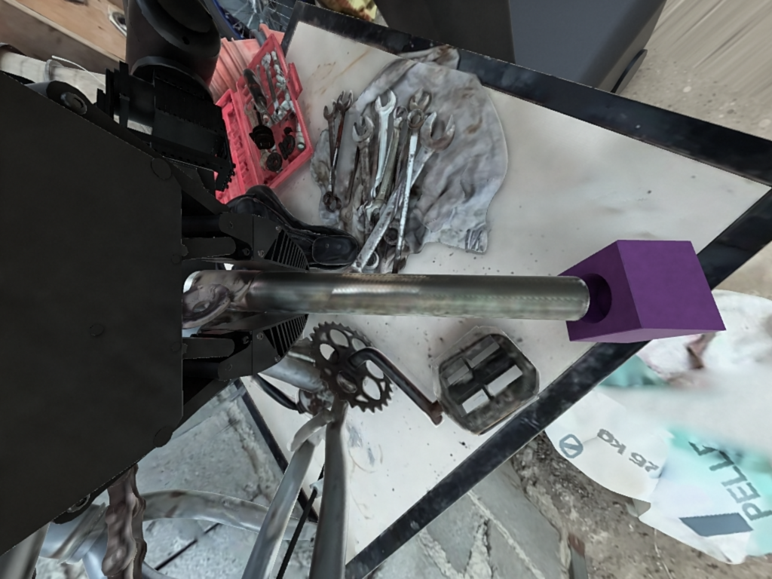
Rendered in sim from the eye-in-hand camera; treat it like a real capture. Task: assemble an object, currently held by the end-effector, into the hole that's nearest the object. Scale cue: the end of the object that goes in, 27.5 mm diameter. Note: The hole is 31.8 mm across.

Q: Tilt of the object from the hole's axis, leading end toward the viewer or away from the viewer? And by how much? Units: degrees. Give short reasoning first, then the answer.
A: If it were straight, the object would be seen about 55° from end-on
It's seen about 57° from end-on
Its tail end leans 57 - 55 = 2° away from the viewer, so its leading end points toward the viewer
Final answer: 2 degrees toward
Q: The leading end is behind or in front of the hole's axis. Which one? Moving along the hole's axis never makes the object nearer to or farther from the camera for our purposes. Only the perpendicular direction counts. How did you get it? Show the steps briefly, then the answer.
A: Leading end at [573, 298], hole at [589, 298]
Gap along the axis ≈ 11.1 mm
Pushed straight in, it lands at [592, 298]
Its miss has a component of 2.3 px toward the viewer
Scale that way ≈ 1.27 px/mm
Offset = 2.3 / 1.27 = 1.8 mm
Final answer: In front
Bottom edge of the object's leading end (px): [573, 320]
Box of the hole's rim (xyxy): [571, 272, 611, 323]
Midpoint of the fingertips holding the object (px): [292, 291]
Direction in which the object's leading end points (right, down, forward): [1.00, 0.02, -0.07]
